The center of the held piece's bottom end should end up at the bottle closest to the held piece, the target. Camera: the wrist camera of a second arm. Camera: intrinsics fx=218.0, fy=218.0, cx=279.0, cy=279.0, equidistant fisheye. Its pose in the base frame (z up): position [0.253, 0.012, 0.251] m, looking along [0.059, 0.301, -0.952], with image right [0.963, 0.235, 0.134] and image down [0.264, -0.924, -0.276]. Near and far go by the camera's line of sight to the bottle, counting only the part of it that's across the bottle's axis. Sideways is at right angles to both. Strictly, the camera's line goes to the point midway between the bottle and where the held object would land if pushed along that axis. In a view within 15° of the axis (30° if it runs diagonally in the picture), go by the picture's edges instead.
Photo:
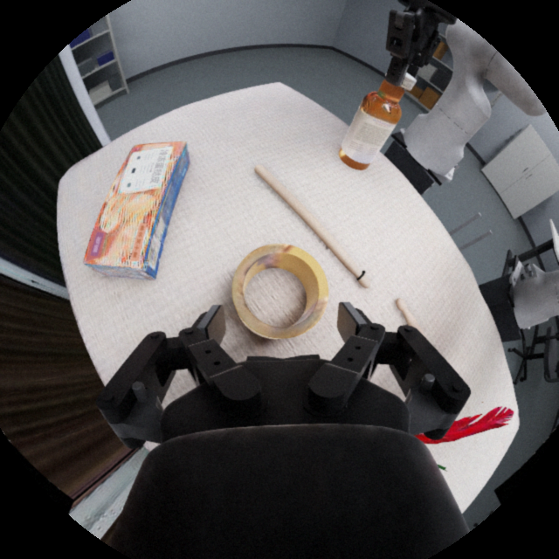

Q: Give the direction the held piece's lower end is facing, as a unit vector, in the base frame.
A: [-0.04, 0.01, -1.00]
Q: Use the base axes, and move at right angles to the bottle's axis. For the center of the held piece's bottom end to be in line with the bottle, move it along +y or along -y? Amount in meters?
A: Unclear from this view: probably between 0.0130 m -y and 0.0060 m +y. A closer look or another angle would help.
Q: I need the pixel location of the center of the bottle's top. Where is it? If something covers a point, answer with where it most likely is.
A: (394, 85)
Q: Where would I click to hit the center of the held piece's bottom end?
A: (398, 82)
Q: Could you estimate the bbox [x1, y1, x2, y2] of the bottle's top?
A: [383, 79, 405, 92]
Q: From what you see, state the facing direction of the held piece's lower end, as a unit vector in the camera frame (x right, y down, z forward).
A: [-0.17, 0.26, 0.95]
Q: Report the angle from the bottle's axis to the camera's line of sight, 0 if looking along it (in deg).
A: 77 degrees
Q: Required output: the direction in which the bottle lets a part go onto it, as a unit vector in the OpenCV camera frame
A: [-0.13, 0.28, 0.95]
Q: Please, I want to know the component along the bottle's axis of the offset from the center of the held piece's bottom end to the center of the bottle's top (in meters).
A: 0.0085 m
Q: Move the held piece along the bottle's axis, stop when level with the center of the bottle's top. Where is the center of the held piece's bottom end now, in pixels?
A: (395, 86)
